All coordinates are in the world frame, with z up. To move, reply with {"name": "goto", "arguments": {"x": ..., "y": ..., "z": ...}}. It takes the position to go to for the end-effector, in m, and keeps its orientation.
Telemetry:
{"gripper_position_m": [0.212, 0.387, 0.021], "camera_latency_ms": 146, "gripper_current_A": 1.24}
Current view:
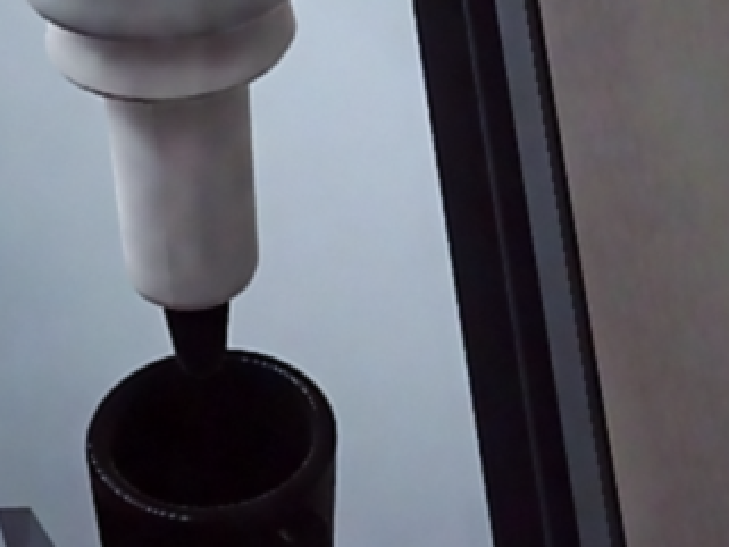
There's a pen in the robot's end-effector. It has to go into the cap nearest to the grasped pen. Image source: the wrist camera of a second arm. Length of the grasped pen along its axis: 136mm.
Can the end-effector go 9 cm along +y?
{"name": "goto", "arguments": {"x": 0.212, "y": 0.477, "z": 0.021}}
